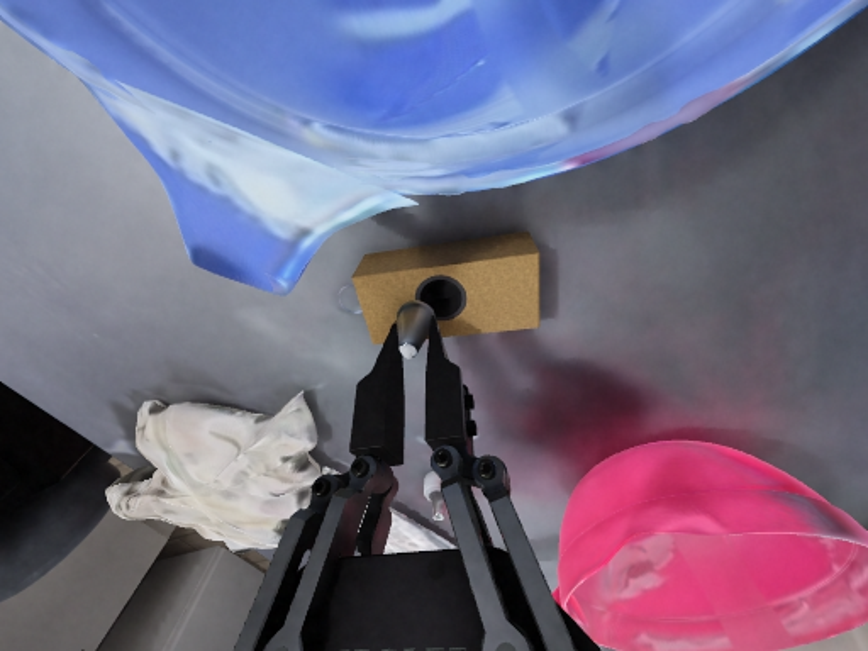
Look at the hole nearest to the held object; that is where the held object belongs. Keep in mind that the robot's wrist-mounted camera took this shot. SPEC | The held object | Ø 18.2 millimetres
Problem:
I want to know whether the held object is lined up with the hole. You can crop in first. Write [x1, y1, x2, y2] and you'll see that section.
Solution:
[350, 230, 520, 400]
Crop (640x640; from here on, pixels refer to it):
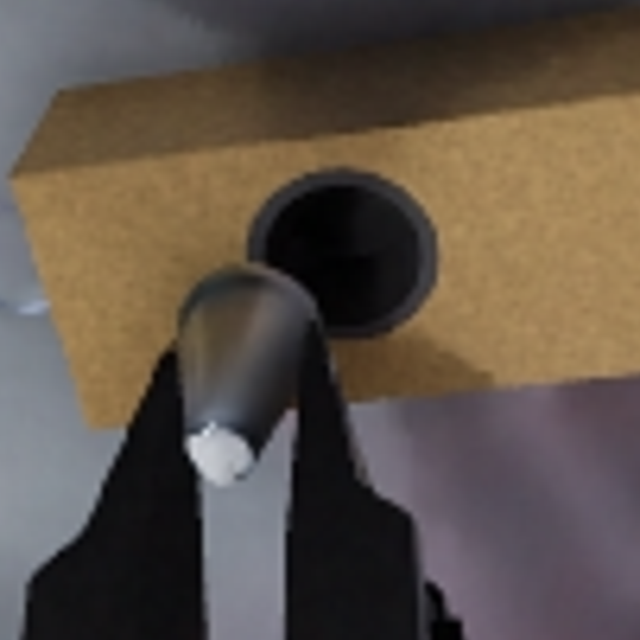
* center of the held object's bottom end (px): [250, 331]
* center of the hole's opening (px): [342, 258]
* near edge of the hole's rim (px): [353, 186]
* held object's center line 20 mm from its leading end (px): [230, 412]
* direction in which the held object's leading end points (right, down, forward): [0.07, -0.47, 0.88]
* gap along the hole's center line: 2.4 mm
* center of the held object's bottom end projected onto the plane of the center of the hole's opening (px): [252, 320]
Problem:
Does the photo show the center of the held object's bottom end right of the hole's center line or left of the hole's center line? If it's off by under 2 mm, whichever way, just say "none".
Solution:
left
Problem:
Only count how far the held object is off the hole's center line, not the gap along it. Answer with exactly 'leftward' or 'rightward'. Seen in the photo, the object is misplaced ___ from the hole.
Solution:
leftward
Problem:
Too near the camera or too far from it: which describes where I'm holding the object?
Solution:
Too far from it.
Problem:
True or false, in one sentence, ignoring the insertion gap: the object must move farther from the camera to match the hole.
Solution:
False, it must not move farther from the camera.
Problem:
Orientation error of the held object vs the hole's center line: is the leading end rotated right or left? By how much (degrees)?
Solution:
1° right
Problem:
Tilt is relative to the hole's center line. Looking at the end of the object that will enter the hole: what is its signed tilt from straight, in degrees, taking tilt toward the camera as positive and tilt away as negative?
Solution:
-5°
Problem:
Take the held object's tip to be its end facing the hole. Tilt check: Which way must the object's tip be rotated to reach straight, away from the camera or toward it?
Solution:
The tip must be rotated 5° toward the camera.
